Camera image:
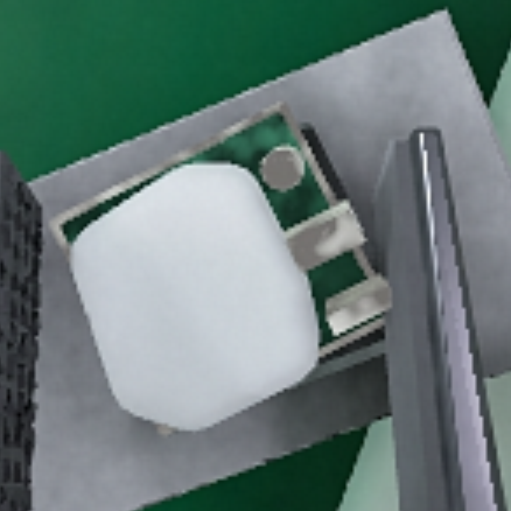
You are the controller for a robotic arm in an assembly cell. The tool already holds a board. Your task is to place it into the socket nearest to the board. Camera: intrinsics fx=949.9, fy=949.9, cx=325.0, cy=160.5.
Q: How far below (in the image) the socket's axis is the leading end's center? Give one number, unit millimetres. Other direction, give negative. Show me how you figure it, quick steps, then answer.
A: Leading end at (228, 266), socket at (240, 278)
Gap along the axis ≈ 8.6 mm
Pushed straight in, it lands at (239, 260)
Its miss has a component of 17.7 px up in the image
Scale that way ≈ 6.07 px/mm
Offset = 17.7 / 6.07 = 2.9 mm
Answer: -2.9

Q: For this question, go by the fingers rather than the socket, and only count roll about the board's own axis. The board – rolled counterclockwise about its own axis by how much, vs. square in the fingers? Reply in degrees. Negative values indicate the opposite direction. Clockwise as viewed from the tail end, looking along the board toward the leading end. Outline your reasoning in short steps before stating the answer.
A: Across its leading end, its midline runs from (171, 157) to (283, 373)
Square in the fingers, that would run from (223, 144) to (232, 386)
So it's rolled about 25° counterclockwise
Answer: 25

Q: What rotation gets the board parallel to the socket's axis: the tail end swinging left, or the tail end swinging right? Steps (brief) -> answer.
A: Leading end at (228, 266)
20 mm back along its center line: (212, 290)
If it were straight, that would be at (196, 282)
The difference has a component of 16.1 px right
At about 7.26 px/mm, that's 16.1 / 7.26 = 2.2 mm
Its tail end leans asin(2.2 / 20) = 6° that way, so its leading end points left
Answer: left

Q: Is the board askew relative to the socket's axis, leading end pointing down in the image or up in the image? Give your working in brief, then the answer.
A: Leading end at (228, 266)
20 mm back along its center line: (212, 290)
If it were straight, that would be at (196, 282)
The difference has a component of 7.7 px down in the image
At about 7.41 px/mm, that's 7.7 / 7.41 = 1.0 mm
Its tail end leans asin(1.0 / 20) = 3° that way, so its leading end points up in the image
Answer: up

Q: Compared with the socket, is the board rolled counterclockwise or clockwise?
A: counterclockwise

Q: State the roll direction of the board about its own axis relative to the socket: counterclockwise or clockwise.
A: counterclockwise

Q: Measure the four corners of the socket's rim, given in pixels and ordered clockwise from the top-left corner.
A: (77, 215), (319, 116), (410, 343), (163, 437)

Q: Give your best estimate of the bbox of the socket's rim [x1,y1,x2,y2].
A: [77, 116, 410, 437]

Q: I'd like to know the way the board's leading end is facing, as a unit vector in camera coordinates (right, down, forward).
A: [0.00, -0.05, 1.00]

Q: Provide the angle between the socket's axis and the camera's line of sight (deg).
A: 13
